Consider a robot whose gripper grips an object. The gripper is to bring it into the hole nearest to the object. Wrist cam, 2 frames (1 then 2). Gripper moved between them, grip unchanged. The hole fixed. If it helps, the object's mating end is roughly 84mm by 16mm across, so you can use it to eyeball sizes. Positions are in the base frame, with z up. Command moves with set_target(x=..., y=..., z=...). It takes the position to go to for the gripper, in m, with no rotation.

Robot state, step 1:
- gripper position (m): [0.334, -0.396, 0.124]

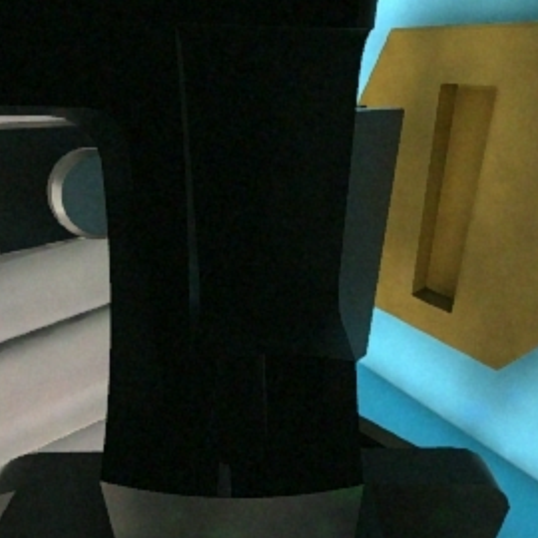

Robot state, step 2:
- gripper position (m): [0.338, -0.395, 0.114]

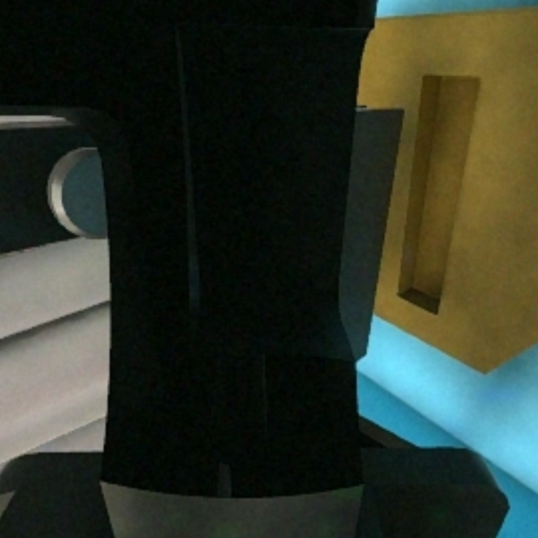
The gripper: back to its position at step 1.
set_target(x=0.334, y=-0.396, z=0.124)
